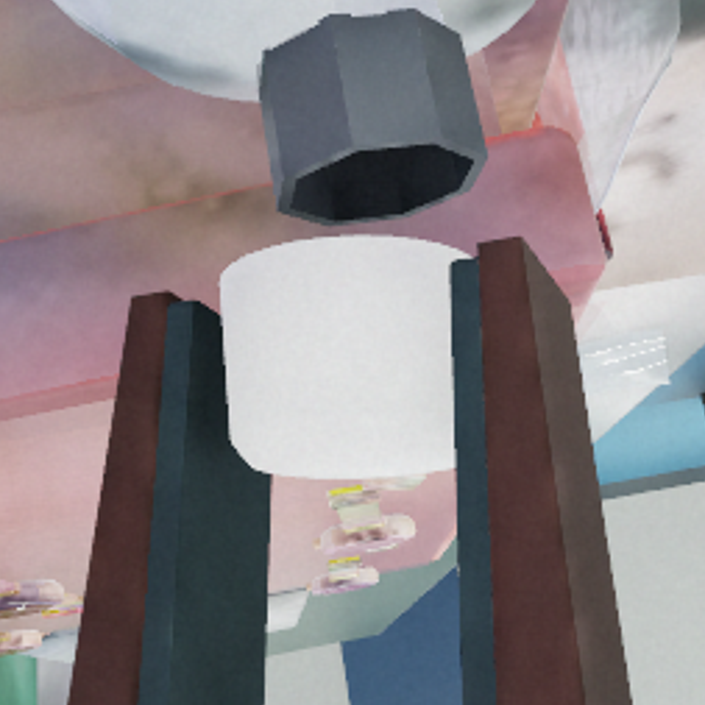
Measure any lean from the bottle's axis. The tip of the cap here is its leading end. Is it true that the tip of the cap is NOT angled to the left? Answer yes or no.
yes
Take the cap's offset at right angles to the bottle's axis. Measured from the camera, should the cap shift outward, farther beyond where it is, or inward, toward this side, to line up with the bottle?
Inward
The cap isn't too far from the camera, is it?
Yes, it is.
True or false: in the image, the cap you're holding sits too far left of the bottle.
True
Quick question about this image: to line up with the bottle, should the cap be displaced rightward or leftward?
It should be displaced rightward.
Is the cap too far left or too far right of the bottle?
left
